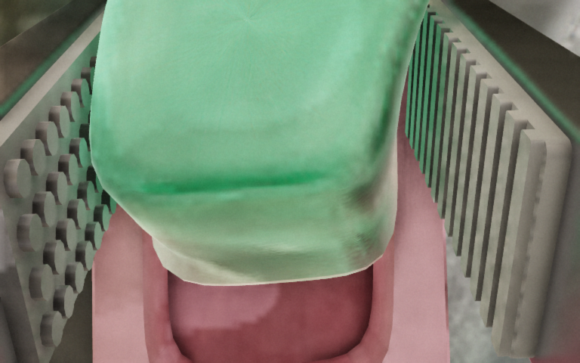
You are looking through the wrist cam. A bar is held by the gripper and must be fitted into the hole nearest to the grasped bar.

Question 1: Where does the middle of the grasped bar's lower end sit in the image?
[275, 143]

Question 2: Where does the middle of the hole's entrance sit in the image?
[270, 251]

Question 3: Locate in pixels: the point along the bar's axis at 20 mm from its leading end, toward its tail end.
[273, 96]

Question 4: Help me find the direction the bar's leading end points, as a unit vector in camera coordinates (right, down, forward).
[-0.01, 0.27, 0.96]

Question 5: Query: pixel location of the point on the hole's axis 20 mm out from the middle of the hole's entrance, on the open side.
[268, 257]

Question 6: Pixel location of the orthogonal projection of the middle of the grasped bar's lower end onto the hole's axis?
[269, 253]

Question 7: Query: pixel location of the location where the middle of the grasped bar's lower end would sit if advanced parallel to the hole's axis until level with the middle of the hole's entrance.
[275, 147]

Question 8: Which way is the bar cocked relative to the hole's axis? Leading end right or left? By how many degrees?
right, 1°

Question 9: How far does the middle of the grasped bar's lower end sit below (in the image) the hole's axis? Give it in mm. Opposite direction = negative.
-18.1

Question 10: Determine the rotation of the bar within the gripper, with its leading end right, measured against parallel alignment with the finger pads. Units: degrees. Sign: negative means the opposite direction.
0

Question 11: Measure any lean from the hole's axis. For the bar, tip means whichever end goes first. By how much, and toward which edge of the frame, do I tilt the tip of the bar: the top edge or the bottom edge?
13° toward the top edge
